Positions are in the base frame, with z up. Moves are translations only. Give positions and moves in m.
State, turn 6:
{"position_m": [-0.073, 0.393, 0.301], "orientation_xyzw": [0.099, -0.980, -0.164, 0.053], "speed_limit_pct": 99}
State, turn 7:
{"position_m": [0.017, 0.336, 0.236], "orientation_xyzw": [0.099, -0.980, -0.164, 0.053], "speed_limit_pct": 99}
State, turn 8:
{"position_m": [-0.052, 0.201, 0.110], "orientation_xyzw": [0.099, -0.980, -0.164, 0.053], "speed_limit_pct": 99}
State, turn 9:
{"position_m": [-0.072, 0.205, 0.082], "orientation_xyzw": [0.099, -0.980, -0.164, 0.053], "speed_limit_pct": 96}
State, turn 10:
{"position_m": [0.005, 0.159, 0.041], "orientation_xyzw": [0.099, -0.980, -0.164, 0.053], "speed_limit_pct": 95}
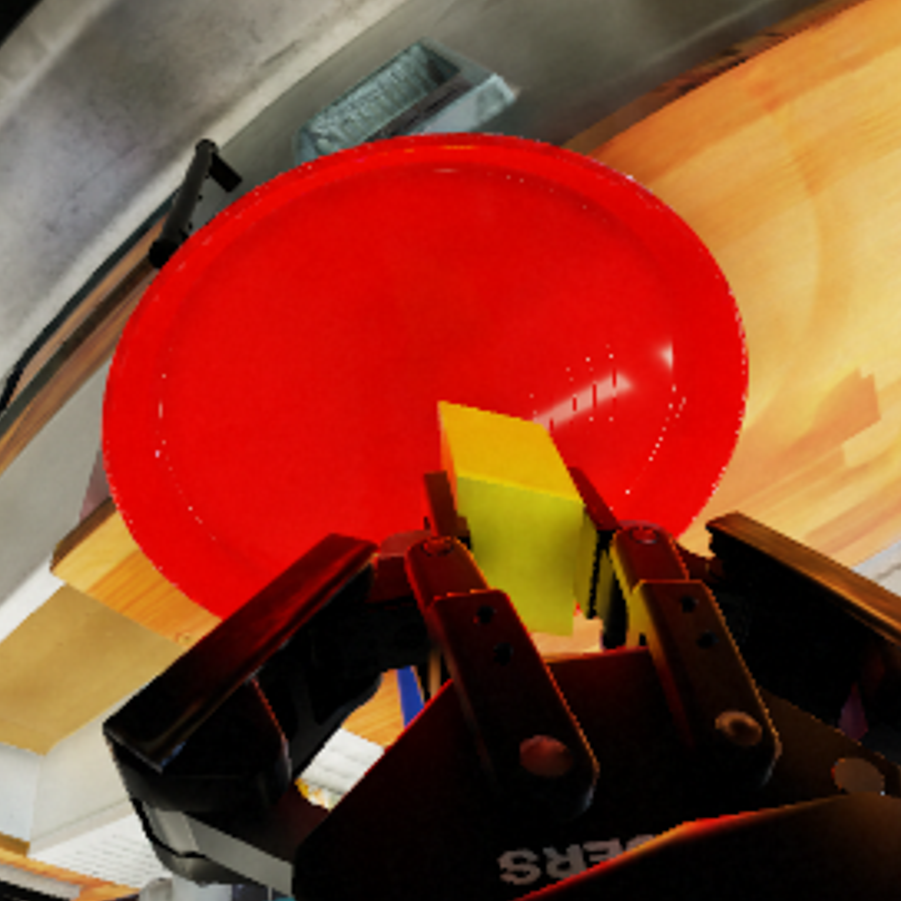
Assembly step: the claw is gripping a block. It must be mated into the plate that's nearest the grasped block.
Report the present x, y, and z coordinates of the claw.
[0.005, 0.159, 0.041]
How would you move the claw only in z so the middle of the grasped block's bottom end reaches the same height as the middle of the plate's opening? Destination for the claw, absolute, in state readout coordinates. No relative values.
[0.005, 0.159, 0.034]
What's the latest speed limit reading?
95%
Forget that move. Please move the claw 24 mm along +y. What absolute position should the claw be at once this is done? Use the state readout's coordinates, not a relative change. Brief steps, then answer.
Now at [0.005, 0.159, 0.041]
Move by [0.000, 0.024, 0.000]
x: 0.005 + 0.000 = 0.005
y: 0.159 + 0.024 = 0.183
z: 0.041 + 0.000 = 0.041
Final answer: [0.005, 0.183, 0.041]
